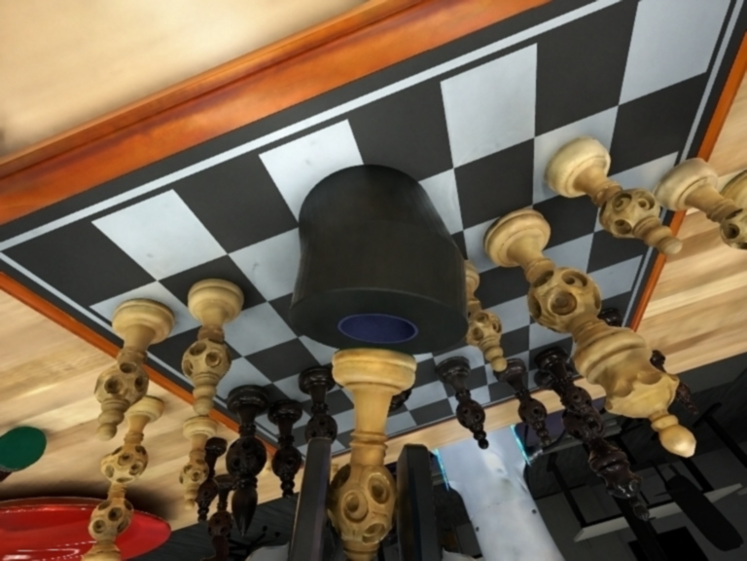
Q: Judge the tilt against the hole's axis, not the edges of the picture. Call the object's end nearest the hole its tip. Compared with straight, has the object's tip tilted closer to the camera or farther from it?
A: Closer to the camera.
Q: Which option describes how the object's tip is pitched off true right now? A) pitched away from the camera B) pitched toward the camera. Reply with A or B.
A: B
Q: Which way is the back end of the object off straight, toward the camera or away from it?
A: Away from the camera, by 3°.
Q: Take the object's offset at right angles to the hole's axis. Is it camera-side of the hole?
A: Yes.
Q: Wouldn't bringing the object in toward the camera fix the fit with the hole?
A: No
